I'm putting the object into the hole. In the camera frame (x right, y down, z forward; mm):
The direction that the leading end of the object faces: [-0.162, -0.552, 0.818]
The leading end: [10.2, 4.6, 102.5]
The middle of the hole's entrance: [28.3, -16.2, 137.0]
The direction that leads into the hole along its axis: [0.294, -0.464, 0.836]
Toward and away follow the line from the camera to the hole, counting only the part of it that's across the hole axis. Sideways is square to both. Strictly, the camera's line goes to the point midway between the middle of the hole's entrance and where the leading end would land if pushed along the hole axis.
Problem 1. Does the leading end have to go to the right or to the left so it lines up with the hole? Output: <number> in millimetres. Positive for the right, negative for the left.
5
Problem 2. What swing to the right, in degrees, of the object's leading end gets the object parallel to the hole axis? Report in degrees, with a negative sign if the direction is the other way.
27
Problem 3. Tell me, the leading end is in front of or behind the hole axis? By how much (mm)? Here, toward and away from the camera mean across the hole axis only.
behind, 3 mm
